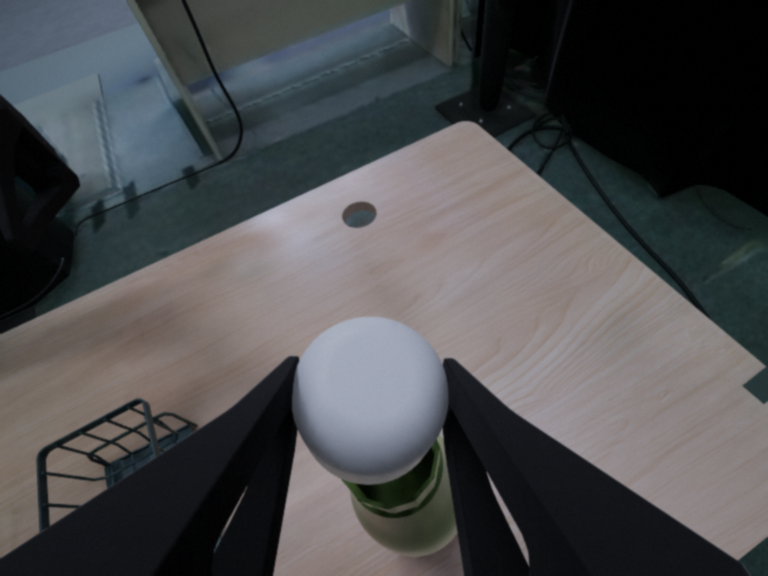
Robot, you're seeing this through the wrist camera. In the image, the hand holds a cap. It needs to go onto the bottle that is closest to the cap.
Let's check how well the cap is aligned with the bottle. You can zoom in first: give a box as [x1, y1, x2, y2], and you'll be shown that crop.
[200, 286, 490, 576]
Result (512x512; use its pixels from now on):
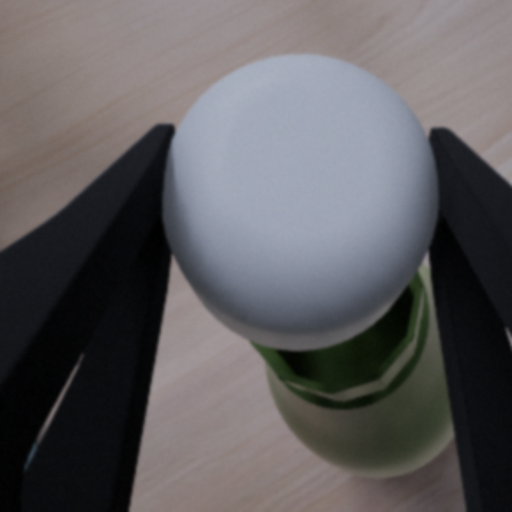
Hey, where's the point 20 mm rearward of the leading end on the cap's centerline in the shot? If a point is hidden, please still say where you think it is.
(302, 182)
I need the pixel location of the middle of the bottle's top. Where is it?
(330, 289)
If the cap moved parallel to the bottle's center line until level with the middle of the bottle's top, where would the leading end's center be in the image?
(317, 252)
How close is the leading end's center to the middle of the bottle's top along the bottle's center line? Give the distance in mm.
Unclear when looking along the axis: roughly 14 to 31 mm. A look from the side would settle it.
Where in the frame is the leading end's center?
(299, 217)
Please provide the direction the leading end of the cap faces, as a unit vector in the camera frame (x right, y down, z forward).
[-0.06, 0.52, 0.85]
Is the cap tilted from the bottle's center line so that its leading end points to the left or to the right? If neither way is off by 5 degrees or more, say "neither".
Left
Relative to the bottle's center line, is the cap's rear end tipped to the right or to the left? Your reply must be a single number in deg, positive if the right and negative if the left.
10
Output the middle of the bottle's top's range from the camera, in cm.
15.7 cm
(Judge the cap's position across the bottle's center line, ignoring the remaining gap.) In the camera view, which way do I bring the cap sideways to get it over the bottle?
To the right
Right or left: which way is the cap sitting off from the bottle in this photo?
left
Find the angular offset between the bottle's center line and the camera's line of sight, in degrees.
12
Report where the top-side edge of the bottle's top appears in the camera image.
(329, 198)
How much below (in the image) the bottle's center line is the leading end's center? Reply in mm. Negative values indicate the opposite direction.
-7.4
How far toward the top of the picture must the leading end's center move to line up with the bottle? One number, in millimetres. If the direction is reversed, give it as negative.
-7.4
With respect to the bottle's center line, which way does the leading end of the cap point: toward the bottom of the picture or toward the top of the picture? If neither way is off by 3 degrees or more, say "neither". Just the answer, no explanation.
neither
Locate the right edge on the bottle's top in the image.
(422, 287)
